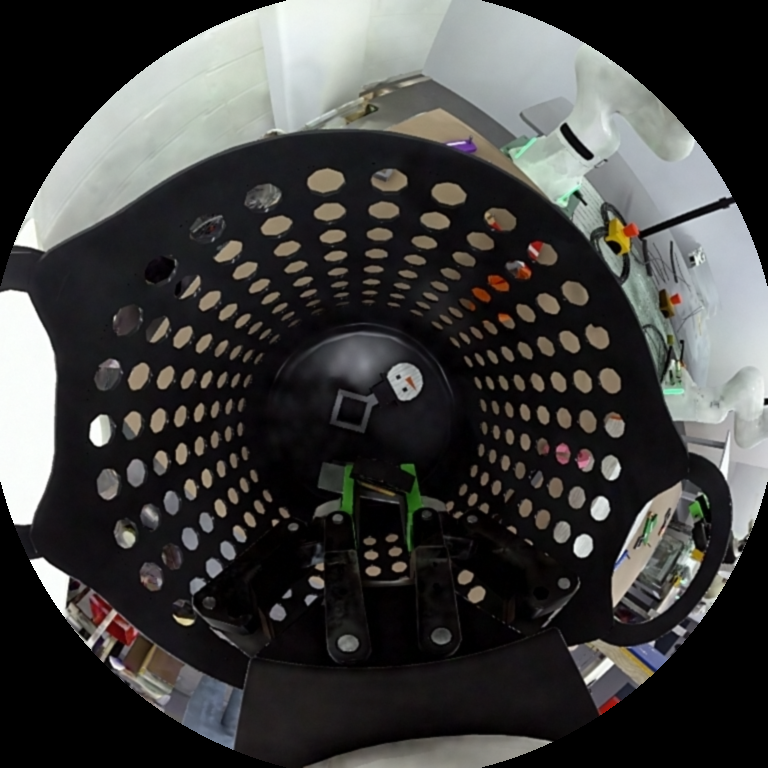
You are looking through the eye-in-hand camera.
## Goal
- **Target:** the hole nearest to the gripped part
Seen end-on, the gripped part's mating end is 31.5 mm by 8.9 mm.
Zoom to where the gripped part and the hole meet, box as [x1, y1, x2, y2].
[330, 430, 430, 530]
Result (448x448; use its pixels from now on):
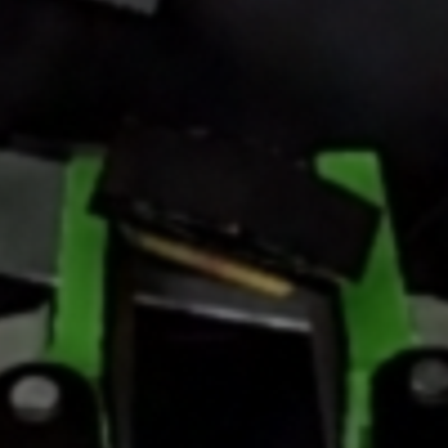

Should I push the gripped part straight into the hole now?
No. Turn the gripped part 10 degrees counterclockwise, as seen from its tail end. Shift the gripped part 0.5 mm right. Then guide it straight in.

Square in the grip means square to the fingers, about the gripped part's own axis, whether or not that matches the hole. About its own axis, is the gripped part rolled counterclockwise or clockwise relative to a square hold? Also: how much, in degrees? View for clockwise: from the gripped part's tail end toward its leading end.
22 degrees clockwise

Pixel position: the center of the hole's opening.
(222, 249)

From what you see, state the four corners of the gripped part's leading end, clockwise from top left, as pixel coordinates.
(141, 187), (320, 249), (302, 304), (120, 240)

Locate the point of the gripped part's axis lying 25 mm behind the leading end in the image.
(228, 229)

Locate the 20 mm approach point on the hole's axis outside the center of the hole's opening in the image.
(227, 239)

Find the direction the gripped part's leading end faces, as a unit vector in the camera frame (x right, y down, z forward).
[-0.05, 0.44, 0.90]

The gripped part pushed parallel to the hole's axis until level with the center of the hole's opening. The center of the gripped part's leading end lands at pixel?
(219, 251)
